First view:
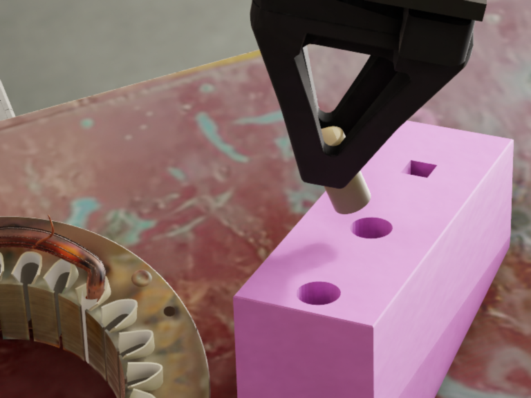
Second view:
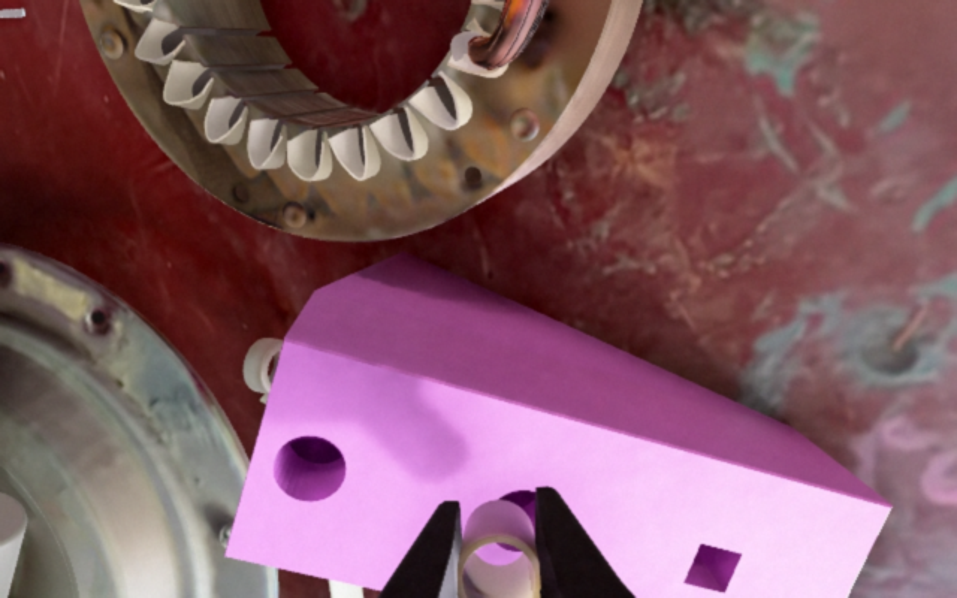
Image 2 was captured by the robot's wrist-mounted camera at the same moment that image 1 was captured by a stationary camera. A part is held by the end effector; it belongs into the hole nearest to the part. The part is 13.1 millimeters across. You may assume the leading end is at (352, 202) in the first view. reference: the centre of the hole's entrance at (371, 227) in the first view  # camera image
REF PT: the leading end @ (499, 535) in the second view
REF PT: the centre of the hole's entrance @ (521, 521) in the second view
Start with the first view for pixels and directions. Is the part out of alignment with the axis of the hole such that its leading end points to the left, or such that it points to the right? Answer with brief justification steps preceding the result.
Leading end at (352, 202)
20 mm back along its center line: (331, 155)
If it were straight, that would be at (352, 149)
The difference has a component of 20.3 px to the left
At about 3.04 px/mm, that's 20.3 / 3.04 = 6.7 mm
Its tail end leans asin(6.7 / 20) = 20° that way, so its leading end points to the right
So: right
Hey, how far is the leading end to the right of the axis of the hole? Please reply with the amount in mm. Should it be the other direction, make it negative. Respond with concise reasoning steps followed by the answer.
Leading end at (352, 202), hole at (371, 227)
Gap along the axis ≈ 13.4 mm
Pushed straight in, it lands at (352, 236)
Its miss has a component of 18.4 px to the left
Scale that way ≈ 2.96 px/mm
Offset = 18.4 / 2.96 = 6.2 mm
So: -6.2
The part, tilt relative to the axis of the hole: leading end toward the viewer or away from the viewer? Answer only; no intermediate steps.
away
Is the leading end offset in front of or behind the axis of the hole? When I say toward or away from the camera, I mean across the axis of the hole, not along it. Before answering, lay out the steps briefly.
The first view: leading end at (352, 202), hole at (371, 227)
The second view: leading end at (499, 535), hole at (521, 521)
Let g be the gap along the axis, d the offset away from the first view's camera, and s the offset to the right in the first view
s ≈ -6.2 mm
In the first view it looks 8.7 mm out along the axis: 0.86 g + 0.5 d = 8.7
In the second view it looks -4.7 mm across the axis (right is positive): 0.98 d - 0.17 s = -4.7
Solving: g = 13.5 mm, d = -5.9 mm
So: in front
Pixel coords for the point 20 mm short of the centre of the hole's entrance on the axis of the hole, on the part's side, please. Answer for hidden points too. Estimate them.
(371, 176)
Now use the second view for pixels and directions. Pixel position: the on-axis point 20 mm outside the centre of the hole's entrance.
(537, 582)
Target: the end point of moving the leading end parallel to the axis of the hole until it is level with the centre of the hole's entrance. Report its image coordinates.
(491, 498)
